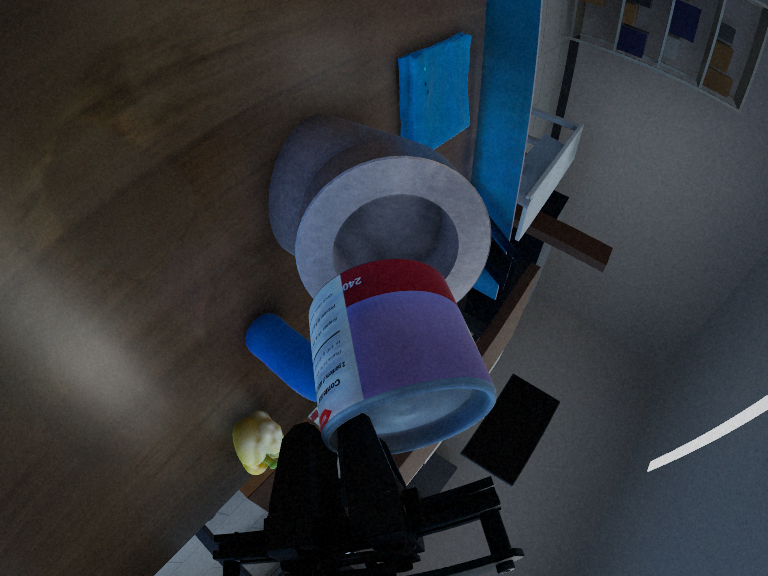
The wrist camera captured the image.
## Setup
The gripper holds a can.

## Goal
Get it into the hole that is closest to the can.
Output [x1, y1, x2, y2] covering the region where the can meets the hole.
[170, 120, 520, 470]
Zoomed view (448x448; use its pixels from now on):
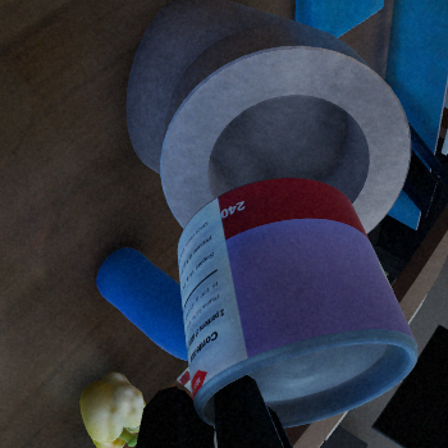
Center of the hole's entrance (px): (290, 171)
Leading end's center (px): (268, 242)
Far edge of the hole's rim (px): (305, 233)
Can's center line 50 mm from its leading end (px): (305, 375)
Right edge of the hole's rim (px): (369, 151)
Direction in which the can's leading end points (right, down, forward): [-0.22, -0.74, 0.64]
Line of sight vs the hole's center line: 32 degrees
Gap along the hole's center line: 35.0 mm
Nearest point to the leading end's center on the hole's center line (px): (307, 224)
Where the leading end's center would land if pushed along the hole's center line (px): (257, 188)
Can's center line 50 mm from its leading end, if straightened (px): (293, 358)
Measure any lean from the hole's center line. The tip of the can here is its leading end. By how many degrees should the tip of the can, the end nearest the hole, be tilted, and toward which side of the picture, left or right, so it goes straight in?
2° to the right
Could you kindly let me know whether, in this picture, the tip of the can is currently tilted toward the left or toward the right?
The tip is tilted toward the left.
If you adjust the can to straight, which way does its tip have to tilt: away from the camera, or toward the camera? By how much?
Away from the camera, 14 degrees
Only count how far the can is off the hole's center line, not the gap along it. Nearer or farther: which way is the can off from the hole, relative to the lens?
Farther
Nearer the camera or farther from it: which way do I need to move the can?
Nearer the camera.
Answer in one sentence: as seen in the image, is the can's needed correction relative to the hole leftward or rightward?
Its needed correction is rightward.
